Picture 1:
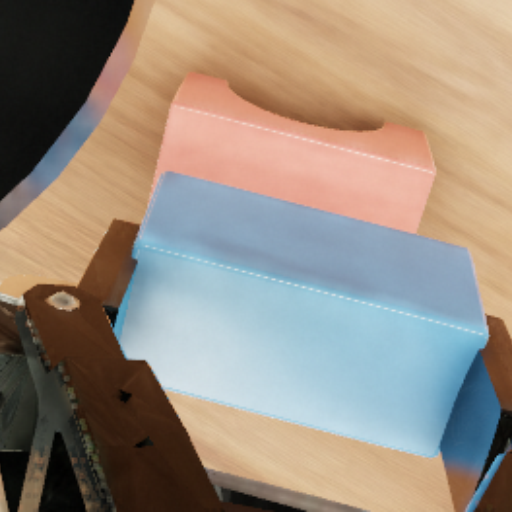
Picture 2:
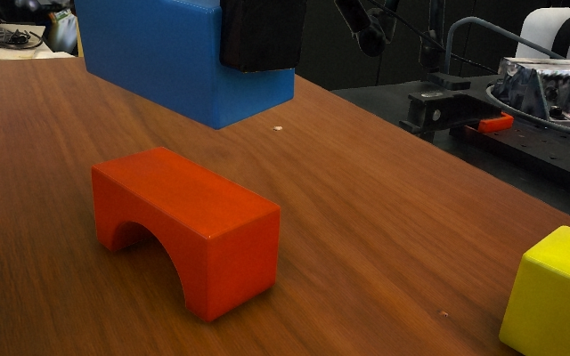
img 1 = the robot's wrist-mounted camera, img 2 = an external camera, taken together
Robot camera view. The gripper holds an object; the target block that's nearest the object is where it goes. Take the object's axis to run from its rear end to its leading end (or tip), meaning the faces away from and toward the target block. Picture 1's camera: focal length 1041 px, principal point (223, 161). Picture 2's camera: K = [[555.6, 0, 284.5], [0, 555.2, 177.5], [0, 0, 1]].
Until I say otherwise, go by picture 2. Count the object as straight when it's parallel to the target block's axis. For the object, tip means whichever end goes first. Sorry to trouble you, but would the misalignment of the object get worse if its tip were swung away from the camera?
Yes
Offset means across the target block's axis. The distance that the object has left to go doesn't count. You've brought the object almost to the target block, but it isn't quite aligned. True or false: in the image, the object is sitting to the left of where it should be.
False
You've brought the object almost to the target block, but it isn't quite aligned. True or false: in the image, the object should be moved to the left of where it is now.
True
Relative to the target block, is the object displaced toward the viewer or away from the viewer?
Toward the viewer
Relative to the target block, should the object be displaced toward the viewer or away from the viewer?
Away from the viewer
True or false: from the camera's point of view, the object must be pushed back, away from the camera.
True
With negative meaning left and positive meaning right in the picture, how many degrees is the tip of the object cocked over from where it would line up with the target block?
5°
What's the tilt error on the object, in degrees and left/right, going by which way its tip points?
5° right
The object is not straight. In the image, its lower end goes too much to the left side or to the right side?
right
